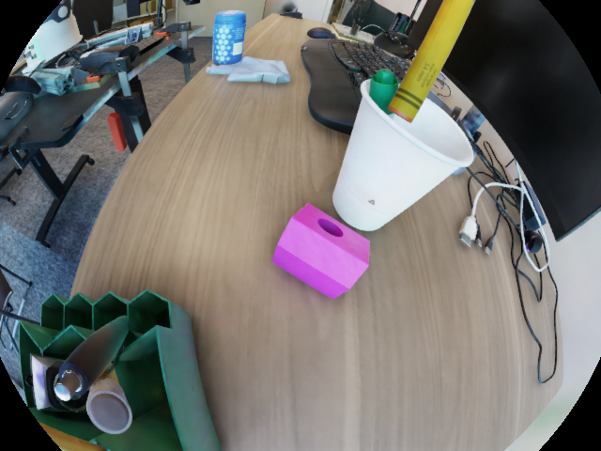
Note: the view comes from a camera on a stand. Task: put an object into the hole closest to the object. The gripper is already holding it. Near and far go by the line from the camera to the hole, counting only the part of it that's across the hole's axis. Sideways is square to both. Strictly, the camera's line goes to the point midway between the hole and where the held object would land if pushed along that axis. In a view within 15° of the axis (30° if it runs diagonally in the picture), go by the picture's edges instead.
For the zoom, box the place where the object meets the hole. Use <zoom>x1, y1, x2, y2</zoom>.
<zoom>220, 0, 540, 320</zoom>
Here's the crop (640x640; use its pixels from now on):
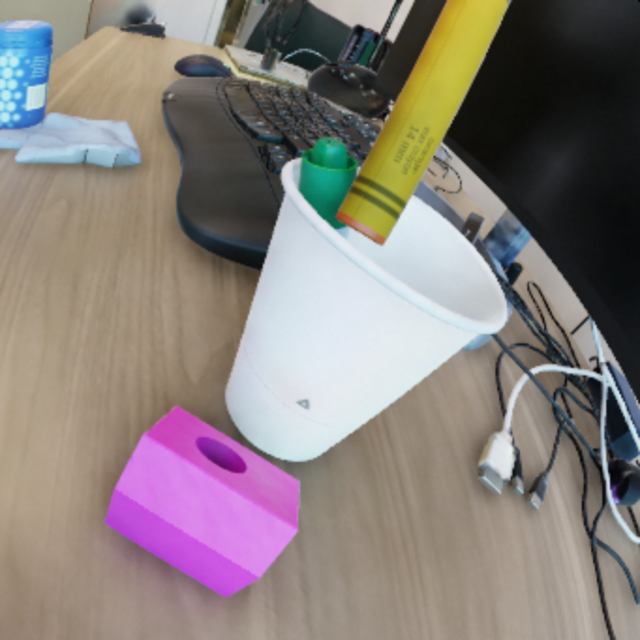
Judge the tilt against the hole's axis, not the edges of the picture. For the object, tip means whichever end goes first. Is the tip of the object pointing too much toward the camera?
No
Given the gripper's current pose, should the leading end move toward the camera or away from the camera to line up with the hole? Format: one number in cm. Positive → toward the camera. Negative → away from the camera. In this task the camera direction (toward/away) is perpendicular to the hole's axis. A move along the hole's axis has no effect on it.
-0.30
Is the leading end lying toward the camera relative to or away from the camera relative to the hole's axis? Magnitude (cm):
0.30 cm toward
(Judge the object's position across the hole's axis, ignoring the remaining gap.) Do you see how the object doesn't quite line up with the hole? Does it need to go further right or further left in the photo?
It needs to go further left.
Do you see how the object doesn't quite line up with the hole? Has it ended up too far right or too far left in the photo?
It's ended up too far right.
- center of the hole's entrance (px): (221, 454)
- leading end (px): (358, 232)
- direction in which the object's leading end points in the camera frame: [-0.37, 0.72, 0.58]
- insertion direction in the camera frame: [-0.45, 0.79, 0.42]
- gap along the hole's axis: 8.05 cm
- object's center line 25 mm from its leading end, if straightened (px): (396, 163)
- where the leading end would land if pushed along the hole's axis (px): (222, 459)
